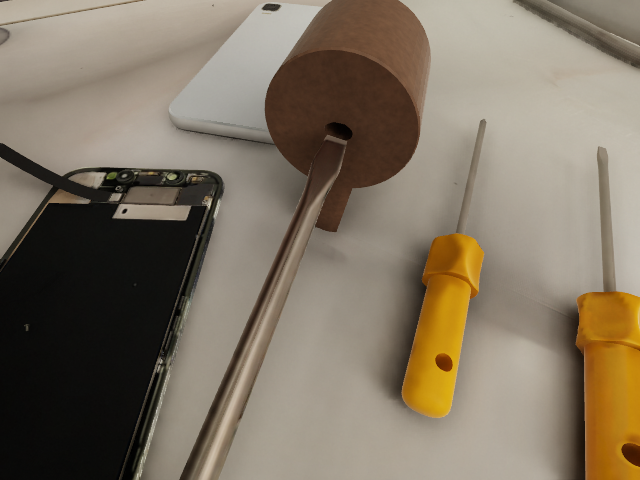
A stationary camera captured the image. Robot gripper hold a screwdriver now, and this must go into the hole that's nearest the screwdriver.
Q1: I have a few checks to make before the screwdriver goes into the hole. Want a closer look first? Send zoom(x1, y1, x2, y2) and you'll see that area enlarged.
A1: zoom(260, 110, 390, 240)
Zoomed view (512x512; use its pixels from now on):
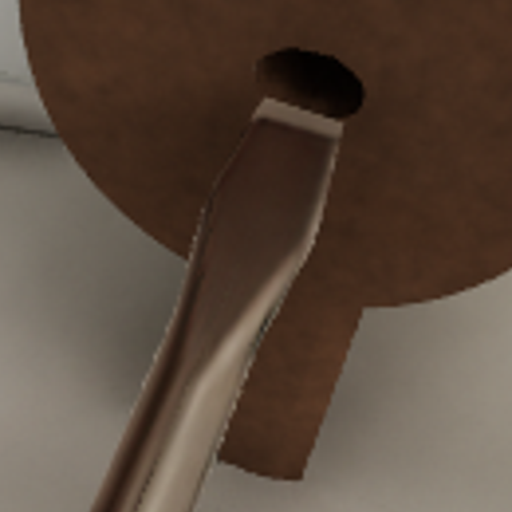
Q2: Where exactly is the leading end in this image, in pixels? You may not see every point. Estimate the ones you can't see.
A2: (303, 114)
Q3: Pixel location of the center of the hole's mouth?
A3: (308, 85)
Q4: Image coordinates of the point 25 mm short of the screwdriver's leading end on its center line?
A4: (190, 391)
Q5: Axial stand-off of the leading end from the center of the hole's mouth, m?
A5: 0.0037 m
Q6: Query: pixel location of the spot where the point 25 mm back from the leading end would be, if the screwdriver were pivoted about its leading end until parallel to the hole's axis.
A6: (200, 379)
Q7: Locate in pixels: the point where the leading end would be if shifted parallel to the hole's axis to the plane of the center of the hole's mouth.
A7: (315, 81)
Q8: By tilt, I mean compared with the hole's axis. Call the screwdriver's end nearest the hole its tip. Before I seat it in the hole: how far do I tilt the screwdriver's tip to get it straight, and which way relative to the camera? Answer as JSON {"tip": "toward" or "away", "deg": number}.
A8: {"tip": "away", "deg": 3}
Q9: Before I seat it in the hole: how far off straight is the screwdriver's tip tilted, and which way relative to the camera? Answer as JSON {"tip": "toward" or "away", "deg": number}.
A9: {"tip": "toward", "deg": 3}
